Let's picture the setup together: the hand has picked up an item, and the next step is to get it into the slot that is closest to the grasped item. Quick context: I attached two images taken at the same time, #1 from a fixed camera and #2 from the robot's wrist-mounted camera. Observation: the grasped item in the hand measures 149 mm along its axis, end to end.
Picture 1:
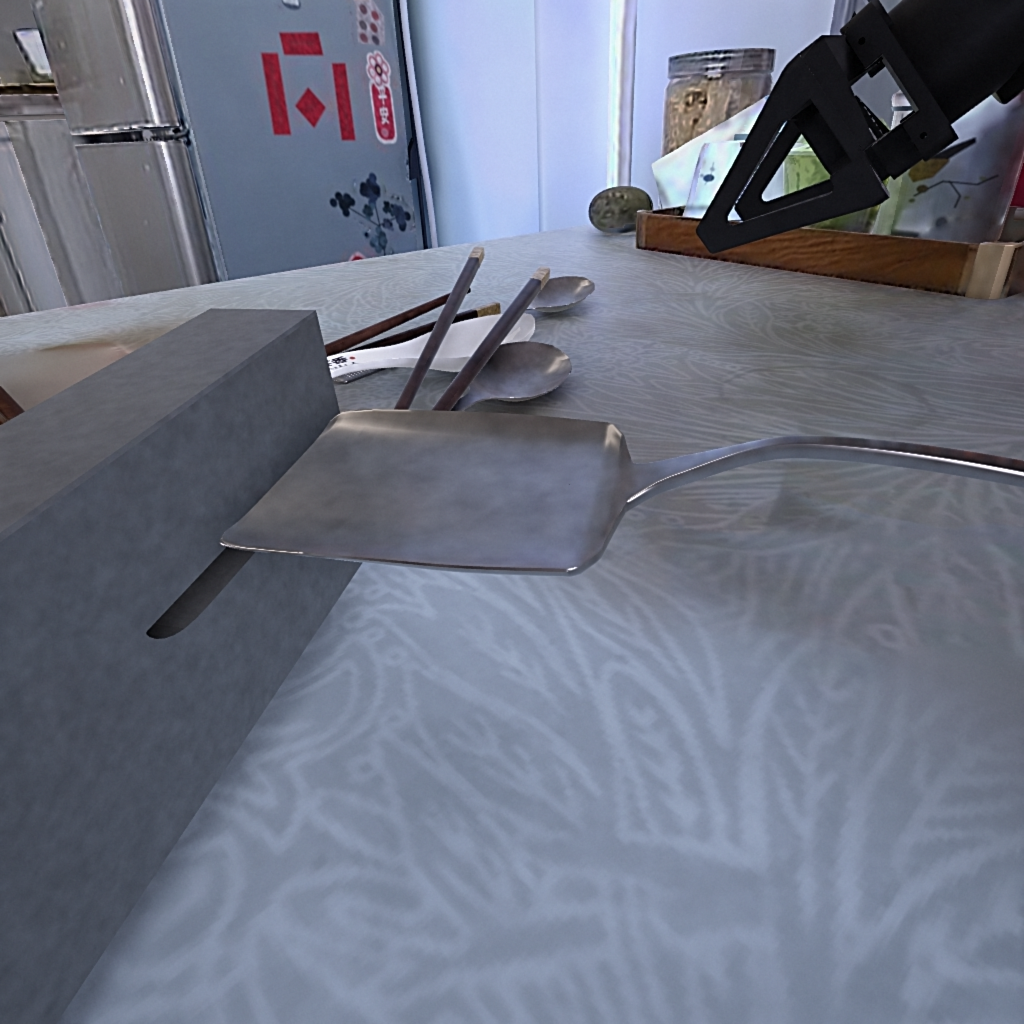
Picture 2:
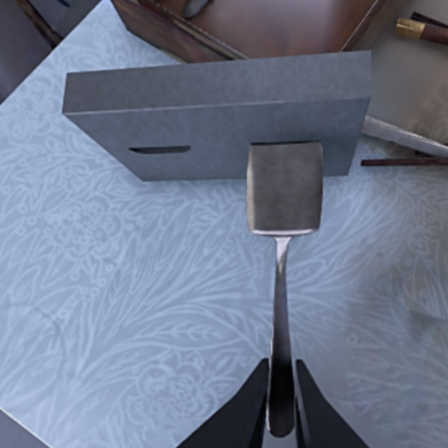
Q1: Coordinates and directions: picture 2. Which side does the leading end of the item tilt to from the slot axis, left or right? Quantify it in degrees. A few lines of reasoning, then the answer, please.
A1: Leading end at [284, 144]
50 mm back along its center line: [283, 236]
If it were straight, that would be at [281, 236]
The difference has a component of 1.7 px right
At about 1.99 px/mm, that's 1.7 / 1.99 = 0.9 mm
Its back end leans asin(0.9 / 50) = 1° that way, so its leading end points left
=> Left, 1°
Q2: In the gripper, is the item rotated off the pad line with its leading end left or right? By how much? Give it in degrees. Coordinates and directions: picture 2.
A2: Left, 1°
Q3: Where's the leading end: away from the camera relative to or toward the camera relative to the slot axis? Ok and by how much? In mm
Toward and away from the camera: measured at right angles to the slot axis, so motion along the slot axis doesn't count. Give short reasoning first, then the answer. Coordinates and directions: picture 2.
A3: Picture 2: leading end at [284, 144], slot at [285, 145]
Picture 1: leading end at [284, 473], slot at [235, 556]
Let g be the gap along the axis, d the offset away from picture 2's camera, and s the offset to the right in picture 2
s ≈ -0.1 mm
In picture 2 it looks -0.5 mm out along the axis: 0.77 g + 0.64 d = -0.5
In picture 1 it looks -13.2 mm across the axis (down is positive): 0.81 d - 0.58 s = -13.2
Solving: g = 13.0 mm, d = -16.4 mm
=> Toward, 16.4 mm
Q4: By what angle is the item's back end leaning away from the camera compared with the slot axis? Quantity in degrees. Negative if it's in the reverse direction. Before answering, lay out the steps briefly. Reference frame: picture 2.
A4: If it were straight, the item would be seen about 50° from end-on
It's seen about 49° from end-on
Its back end leans 50 - 49 = 1° toward the camera, so its leading end points away from the camera
=> -1
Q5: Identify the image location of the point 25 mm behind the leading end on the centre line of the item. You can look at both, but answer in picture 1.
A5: [442, 482]
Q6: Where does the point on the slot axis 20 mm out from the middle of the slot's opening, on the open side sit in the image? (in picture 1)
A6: [344, 569]
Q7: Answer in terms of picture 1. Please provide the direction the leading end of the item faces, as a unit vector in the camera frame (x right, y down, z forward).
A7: [-0.97, -0.06, 0.23]
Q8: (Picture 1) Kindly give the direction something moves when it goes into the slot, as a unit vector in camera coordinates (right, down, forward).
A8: [-0.97, -0.09, 0.24]
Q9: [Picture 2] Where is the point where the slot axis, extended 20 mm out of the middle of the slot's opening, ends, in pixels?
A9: [284, 176]
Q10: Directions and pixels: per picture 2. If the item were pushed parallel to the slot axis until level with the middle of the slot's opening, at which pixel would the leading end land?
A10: [285, 121]
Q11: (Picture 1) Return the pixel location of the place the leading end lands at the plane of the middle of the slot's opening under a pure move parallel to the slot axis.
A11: [210, 467]
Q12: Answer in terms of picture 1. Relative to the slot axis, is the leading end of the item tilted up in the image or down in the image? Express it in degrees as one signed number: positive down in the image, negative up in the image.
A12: 1
